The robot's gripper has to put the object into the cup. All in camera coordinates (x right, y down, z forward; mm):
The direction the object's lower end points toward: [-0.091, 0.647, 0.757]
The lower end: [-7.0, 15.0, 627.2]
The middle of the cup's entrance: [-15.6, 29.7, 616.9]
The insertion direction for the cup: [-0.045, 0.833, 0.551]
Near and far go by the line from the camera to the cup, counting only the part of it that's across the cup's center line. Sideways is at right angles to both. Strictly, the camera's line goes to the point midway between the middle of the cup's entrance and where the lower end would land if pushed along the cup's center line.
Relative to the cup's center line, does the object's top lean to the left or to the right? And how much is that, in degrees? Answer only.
3 degrees right
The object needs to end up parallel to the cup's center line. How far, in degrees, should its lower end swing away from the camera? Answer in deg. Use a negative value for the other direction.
-16
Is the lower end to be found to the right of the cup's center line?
Yes
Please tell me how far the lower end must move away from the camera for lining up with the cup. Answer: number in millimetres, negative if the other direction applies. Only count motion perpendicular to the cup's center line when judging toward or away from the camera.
-16.7
